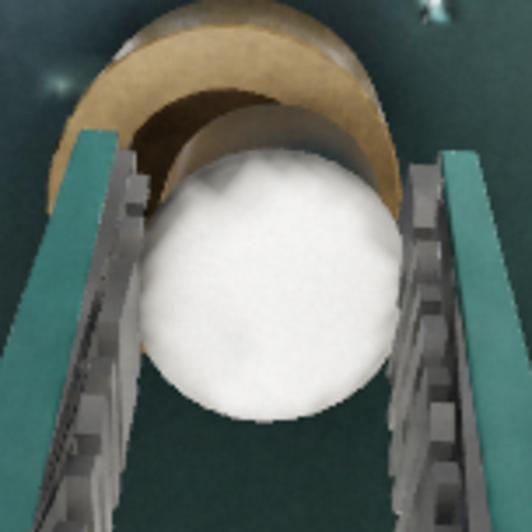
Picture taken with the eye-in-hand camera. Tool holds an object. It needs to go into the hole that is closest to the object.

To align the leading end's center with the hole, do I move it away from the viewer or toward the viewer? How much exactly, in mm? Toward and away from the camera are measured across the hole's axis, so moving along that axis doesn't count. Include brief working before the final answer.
Leading end at [272, 207], hole at [225, 200]
Gap along the axis ≈ 3.2 mm
Pushed straight in, it lands at [272, 198]
Its miss has a component of 7.1 px toward the viewer
Scale that way ≈ 7.51 px/mm
Offset = 7.1 / 7.51 = 0.9 mm
Answer: 0.9 mm away
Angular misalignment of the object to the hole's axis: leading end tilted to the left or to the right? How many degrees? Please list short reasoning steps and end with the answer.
Leading end at [272, 207]
20 mm back along its center line: [271, 282]
If it were straight, that would be at [268, 273]
The difference has a component of 4.5 px to the right
At about 9.22 px/mm, that's 4.5 / 9.22 = 0.5 mm
Its tail end leans asin(0.5 / 20) = 1° that way, so its leading end points to the left
Answer: 1° left
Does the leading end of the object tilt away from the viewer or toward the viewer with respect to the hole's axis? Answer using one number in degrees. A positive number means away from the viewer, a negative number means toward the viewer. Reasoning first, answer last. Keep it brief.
If it were straight, the object would be seen about 20° from end-on
It's seen about 23° from end-on
Its tail end leans 23 - 20 = 3° away from the viewer, so its leading end points toward the viewer
Answer: -3
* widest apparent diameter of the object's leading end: 218 px
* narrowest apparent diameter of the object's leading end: 207 px
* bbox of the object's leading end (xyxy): [162, 101, 379, 310]
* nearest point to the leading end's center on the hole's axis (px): [223, 208]
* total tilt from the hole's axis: 3°
